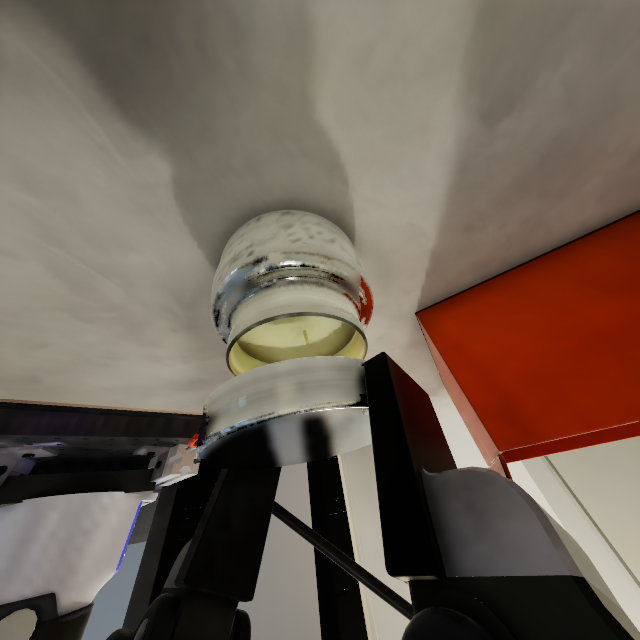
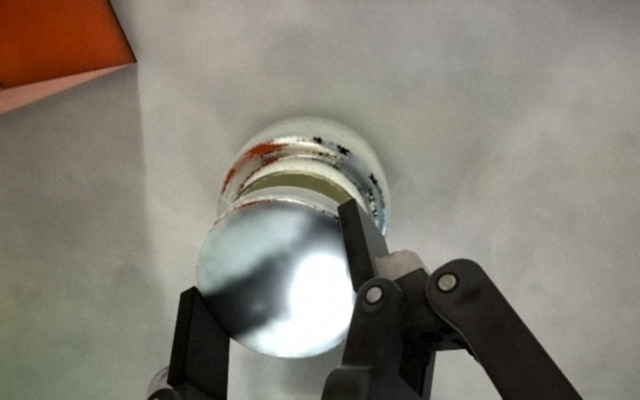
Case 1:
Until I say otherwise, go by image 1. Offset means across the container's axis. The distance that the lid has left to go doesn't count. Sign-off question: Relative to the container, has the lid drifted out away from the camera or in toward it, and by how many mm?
In toward the camera, 2 mm
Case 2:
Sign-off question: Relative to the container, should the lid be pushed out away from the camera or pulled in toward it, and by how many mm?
Out away from the camera, 2 mm
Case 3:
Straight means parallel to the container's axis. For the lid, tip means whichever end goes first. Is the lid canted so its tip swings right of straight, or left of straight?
Left
